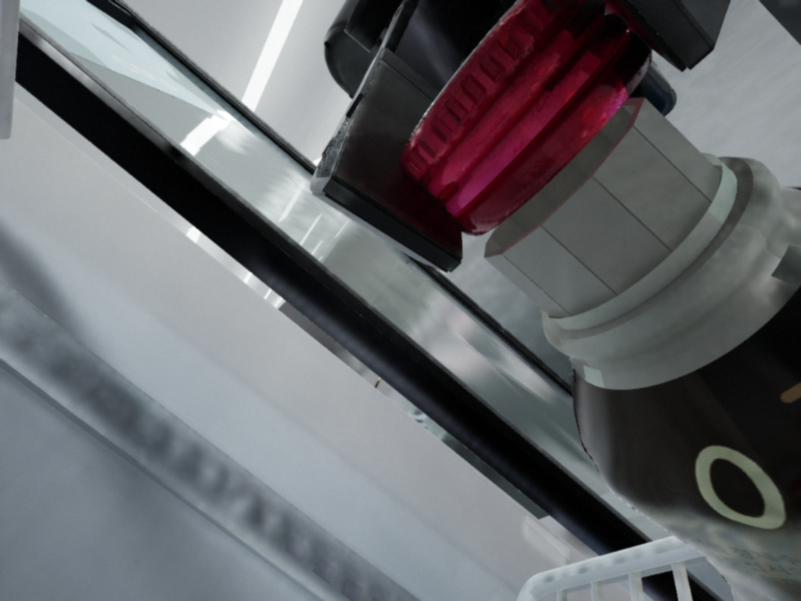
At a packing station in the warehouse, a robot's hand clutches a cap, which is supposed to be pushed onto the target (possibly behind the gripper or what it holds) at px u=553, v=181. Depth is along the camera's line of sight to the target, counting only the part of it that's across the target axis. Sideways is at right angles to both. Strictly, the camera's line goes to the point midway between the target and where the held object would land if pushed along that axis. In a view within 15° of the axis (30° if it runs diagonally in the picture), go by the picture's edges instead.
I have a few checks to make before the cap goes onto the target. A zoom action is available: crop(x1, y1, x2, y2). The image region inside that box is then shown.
crop(400, 0, 730, 330)
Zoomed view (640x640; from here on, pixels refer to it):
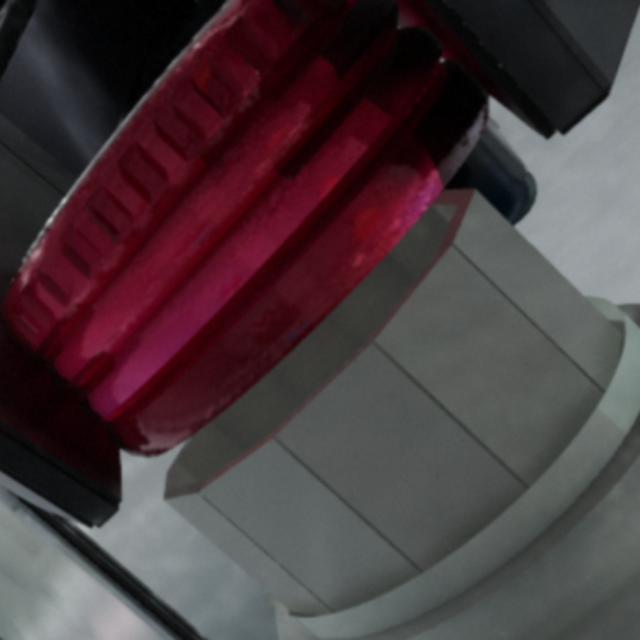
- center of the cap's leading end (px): x=295, y=302
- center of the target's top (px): x=297, y=351
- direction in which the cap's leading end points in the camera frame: [0.74, 0.66, 0.10]
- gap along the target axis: 2.6 mm
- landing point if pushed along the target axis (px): x=317, y=322
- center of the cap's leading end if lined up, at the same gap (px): x=275, y=331

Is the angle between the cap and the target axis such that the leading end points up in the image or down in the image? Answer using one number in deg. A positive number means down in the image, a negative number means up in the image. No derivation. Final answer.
1

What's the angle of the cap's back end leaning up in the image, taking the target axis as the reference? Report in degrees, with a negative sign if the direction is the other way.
1

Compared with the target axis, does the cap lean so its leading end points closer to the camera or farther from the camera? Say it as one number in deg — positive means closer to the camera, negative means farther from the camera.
1

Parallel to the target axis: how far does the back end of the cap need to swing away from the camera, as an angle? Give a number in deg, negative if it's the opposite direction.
-1

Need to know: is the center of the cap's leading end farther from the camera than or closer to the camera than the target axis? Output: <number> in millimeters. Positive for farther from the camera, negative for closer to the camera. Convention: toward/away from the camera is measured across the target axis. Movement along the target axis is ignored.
2.9

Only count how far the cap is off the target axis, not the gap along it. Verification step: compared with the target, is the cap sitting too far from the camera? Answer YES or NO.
YES
